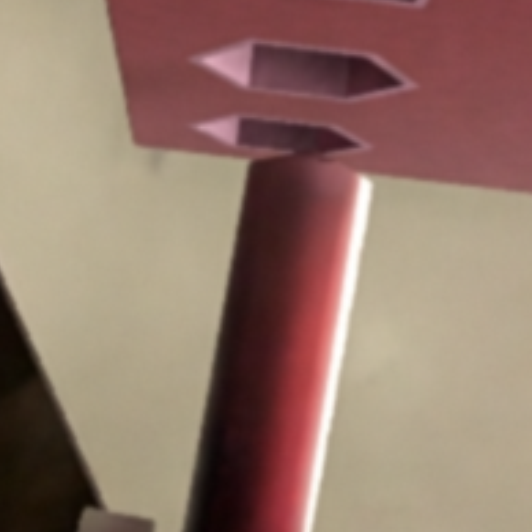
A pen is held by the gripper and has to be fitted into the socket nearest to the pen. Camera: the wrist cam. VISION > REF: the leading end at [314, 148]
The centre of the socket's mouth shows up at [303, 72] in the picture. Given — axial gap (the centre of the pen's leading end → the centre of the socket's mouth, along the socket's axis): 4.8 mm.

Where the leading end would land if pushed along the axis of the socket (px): [320, 91]
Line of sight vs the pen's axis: 77.0°
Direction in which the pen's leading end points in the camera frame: [0.18, -0.98, 0.02]
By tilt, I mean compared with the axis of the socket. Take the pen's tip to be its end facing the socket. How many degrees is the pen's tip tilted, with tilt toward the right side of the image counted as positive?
3.3°
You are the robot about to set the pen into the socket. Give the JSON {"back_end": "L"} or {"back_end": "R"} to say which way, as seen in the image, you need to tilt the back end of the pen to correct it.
{"back_end": "R"}
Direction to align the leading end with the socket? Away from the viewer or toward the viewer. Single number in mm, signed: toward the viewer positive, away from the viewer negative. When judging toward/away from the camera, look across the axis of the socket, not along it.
6.0
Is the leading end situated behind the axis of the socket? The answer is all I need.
Yes
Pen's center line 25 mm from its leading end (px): [261, 444]
